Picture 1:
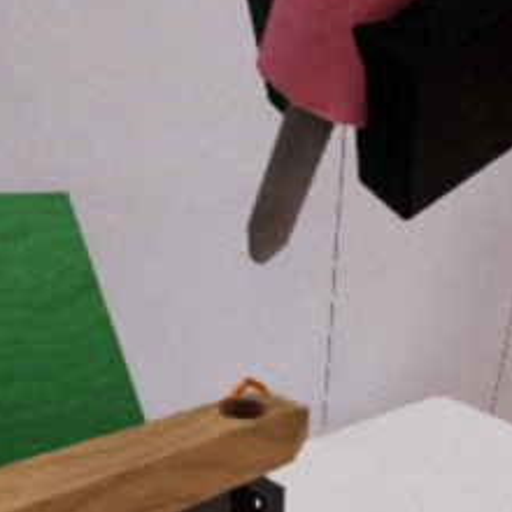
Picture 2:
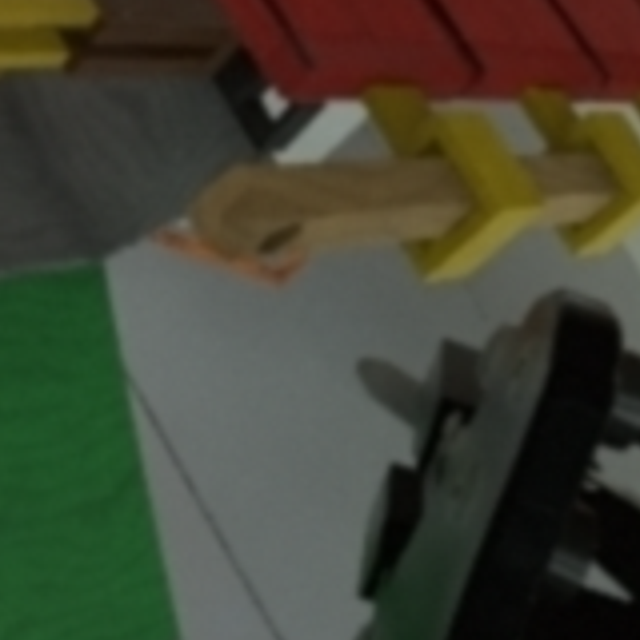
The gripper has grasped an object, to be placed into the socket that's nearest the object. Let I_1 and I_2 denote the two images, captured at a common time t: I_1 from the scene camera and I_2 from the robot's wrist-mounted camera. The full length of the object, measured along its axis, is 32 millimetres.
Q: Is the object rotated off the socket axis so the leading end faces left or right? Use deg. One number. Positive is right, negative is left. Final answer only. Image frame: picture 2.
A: -19
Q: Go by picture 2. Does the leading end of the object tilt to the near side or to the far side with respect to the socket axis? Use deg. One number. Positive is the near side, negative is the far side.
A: -18
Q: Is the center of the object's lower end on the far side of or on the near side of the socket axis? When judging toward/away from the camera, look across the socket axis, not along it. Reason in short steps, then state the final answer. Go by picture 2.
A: Picture 2: leading end at (359, 363), socket at (280, 238)
Picture 1: leading end at (257, 260), socket at (242, 409)
Let g be the gap along the axis, d the offset away from picture 2's camera, and s the offset to the right in picture 2
s ≈ 0.3 mm
In picture 2 it looks 18.1 mm out along the axis: 0.94 g + 0.34 d = 18.1
In picture 1 it looks 2.0 mm across the axis (right is positive): -1.0 d + 0.03 s = 2.0
Solving: g = 20.0 mm, d = -2.0 mm
Final answer: Near side
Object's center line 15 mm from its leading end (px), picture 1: (303, 136)
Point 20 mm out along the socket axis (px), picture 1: (241, 259)
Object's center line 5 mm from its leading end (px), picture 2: (388, 384)
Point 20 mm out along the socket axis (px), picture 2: (359, 368)
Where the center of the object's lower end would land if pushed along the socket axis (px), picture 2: (280, 232)
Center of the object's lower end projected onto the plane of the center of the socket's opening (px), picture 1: (257, 410)
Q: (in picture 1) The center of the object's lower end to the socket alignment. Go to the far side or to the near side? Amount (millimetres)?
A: 0.3 mm to the far side
